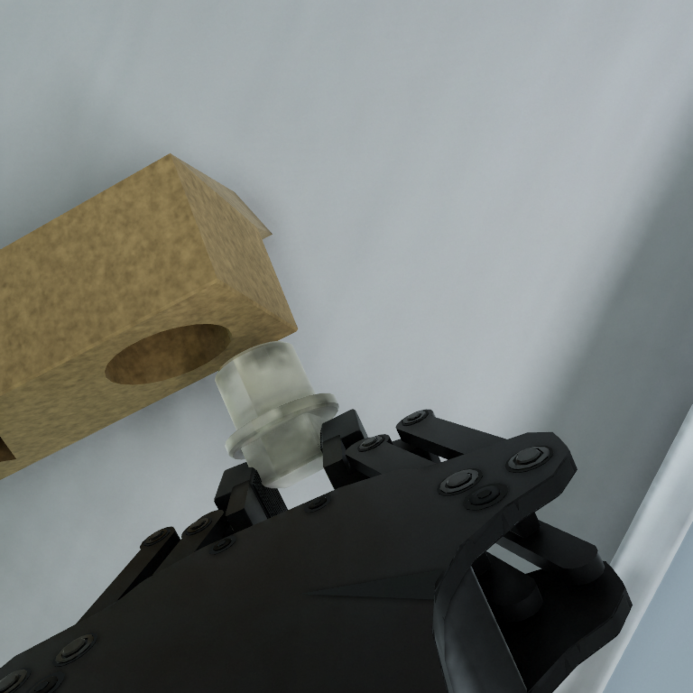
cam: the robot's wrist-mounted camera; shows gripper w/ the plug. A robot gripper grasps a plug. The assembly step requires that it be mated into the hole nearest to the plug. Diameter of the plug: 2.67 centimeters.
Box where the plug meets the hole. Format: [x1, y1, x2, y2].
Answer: [30, 150, 430, 550]
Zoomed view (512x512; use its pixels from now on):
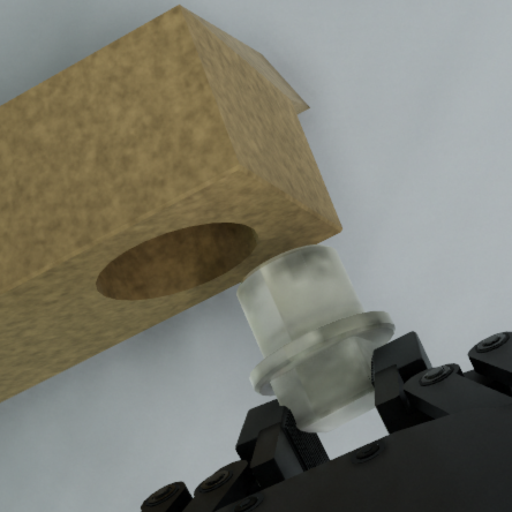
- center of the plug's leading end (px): [285, 269]
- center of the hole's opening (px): [179, 263]
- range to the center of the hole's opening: 18.6 cm
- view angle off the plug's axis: 72°
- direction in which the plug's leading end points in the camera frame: [-0.43, -0.86, 0.28]
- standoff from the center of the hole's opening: 8 mm
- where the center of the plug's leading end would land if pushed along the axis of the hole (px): [270, 228]
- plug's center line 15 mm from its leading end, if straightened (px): [314, 344]
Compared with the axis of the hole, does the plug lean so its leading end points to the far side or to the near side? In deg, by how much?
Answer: 0°
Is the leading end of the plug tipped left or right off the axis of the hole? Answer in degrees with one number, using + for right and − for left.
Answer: -3
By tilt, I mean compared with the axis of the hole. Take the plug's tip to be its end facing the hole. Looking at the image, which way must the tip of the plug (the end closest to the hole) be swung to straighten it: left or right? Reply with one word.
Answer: right
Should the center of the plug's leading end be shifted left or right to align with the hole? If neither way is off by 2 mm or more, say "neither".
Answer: left
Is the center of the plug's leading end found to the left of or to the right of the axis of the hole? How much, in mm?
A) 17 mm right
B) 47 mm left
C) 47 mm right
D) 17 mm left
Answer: A
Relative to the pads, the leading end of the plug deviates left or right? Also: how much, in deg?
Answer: 2° left
